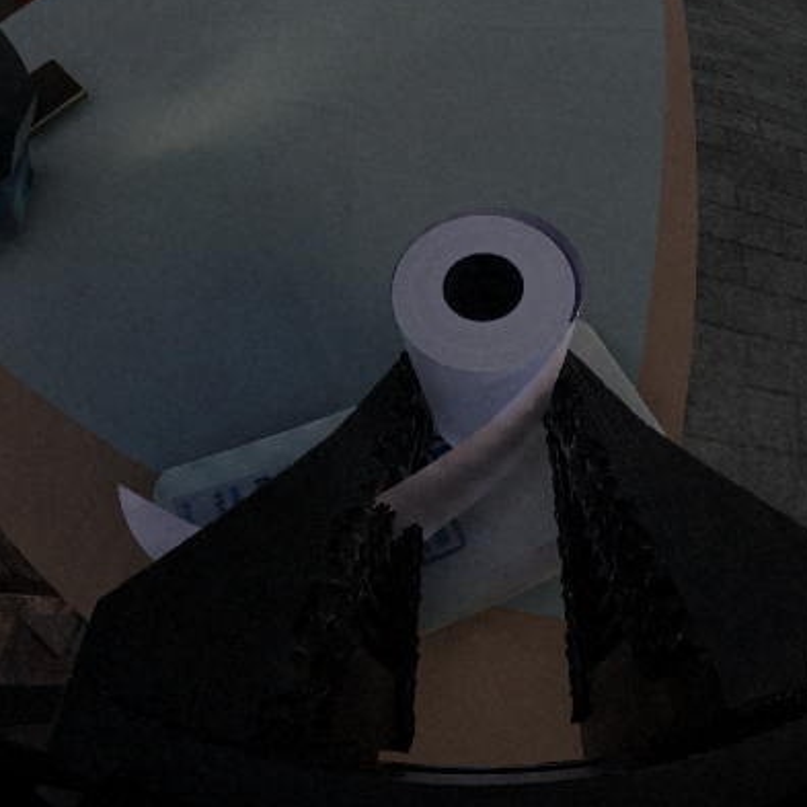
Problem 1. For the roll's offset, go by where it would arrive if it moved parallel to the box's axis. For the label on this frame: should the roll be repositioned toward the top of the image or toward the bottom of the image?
Bottom
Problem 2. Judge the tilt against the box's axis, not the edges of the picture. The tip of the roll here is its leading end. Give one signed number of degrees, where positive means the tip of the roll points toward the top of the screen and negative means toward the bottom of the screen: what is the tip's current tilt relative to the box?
2.9
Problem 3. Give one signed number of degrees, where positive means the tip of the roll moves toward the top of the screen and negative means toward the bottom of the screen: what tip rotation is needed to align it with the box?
-2.9
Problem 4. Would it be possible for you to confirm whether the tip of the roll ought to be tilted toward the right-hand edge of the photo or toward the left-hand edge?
It ought to be tilted toward the left-hand edge.
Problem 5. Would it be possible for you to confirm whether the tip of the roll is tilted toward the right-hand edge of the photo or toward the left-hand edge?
It is tilted toward the right-hand edge.
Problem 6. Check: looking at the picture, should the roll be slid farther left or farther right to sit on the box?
Farther left
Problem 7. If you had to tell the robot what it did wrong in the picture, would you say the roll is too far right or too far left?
I'd say it's too far right.
